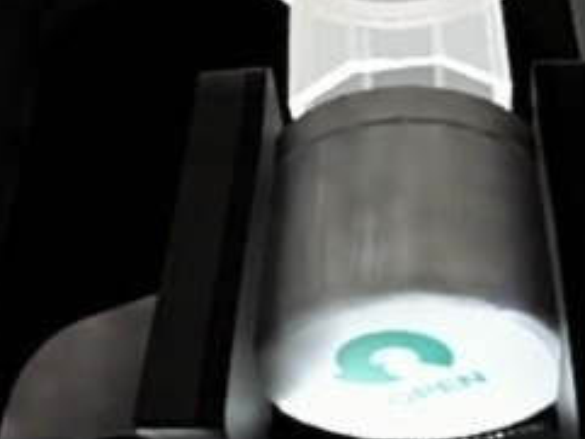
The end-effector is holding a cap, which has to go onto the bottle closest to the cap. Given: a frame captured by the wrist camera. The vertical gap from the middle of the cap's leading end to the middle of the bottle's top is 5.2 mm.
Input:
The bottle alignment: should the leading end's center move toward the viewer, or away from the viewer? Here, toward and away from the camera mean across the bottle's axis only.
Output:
toward
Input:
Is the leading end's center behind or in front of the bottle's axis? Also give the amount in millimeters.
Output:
behind, 4 mm
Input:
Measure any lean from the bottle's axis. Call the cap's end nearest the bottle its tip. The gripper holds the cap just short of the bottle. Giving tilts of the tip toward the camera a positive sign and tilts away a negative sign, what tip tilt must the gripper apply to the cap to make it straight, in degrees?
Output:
+9.5°
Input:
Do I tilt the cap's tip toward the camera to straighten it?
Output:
Yes.
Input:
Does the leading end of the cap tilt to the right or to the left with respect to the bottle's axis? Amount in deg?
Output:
right, 3.5 deg
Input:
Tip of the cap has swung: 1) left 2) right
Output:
2
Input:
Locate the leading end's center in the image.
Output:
(409, 176)
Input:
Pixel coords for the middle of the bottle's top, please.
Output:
(402, 115)
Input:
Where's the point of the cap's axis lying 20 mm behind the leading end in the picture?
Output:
(409, 364)
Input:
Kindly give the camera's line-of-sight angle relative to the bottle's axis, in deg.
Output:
63.0 deg
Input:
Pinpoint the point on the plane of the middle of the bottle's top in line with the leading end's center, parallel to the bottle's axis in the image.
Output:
(406, 131)
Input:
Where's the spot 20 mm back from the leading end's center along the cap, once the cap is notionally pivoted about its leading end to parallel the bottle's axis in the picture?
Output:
(422, 377)
